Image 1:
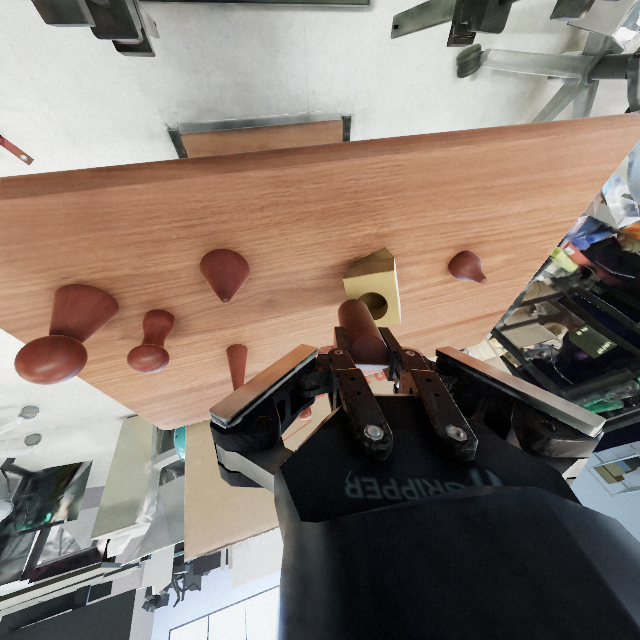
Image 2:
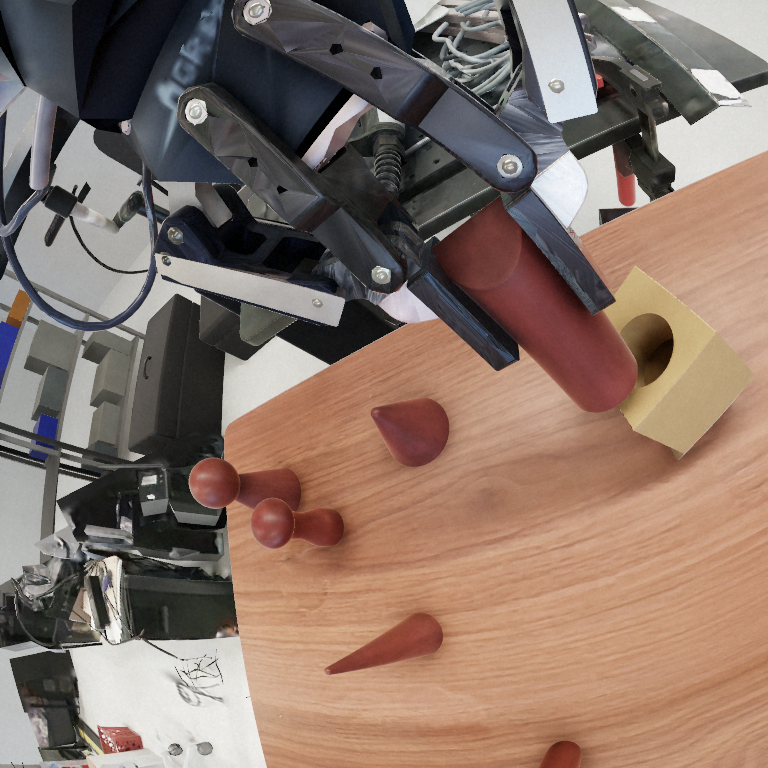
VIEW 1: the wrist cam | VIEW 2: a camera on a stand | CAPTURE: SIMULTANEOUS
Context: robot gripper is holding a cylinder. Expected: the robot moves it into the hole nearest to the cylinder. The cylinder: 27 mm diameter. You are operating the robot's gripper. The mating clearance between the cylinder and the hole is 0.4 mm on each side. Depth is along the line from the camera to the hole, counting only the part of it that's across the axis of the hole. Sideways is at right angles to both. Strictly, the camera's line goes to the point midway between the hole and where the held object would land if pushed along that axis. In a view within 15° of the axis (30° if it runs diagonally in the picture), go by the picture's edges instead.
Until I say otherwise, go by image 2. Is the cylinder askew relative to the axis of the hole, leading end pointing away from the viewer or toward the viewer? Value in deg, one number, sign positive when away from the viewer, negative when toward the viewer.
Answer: 4

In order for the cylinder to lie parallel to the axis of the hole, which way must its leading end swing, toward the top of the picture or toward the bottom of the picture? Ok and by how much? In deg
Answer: Up, 16°

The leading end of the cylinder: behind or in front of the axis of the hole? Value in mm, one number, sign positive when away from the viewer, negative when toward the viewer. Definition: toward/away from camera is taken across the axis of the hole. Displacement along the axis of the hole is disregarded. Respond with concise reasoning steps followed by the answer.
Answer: Image 2: leading end at (603, 378), hole at (641, 349)
Image 1: leading end at (352, 313), hole at (371, 306)
Let g be the gap along the axis, d the offset away from image 2's camera, and s the offset downward in image 2
s ≈ 15.7 mm
In image 2 it looks 6.1 mm out along the axis: 0.65 g + 0.75 d - 0.06 s = 6.1
In image 1 it looks 8.5 mm out along the axis: 0.44 g - 0.74 d + 0.5 s = 8.5
Solving: g = 7.0 mm, d = 3.3 mm
Answer: 3.3

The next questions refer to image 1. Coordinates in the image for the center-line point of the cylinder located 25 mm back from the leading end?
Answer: (357, 326)

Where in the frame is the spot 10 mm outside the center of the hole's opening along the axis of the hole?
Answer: (370, 311)

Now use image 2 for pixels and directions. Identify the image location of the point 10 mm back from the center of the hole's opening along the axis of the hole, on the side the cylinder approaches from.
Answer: (625, 339)

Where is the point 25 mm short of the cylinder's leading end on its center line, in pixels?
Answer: (570, 336)

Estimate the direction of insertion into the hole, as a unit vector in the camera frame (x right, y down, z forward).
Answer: [0.91, 0.30, 0.29]

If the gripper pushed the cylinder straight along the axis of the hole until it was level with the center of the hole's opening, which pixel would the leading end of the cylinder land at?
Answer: (615, 384)

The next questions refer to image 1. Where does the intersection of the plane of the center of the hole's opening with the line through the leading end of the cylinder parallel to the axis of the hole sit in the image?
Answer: (353, 309)

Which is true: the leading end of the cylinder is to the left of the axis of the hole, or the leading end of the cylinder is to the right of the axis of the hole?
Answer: Left
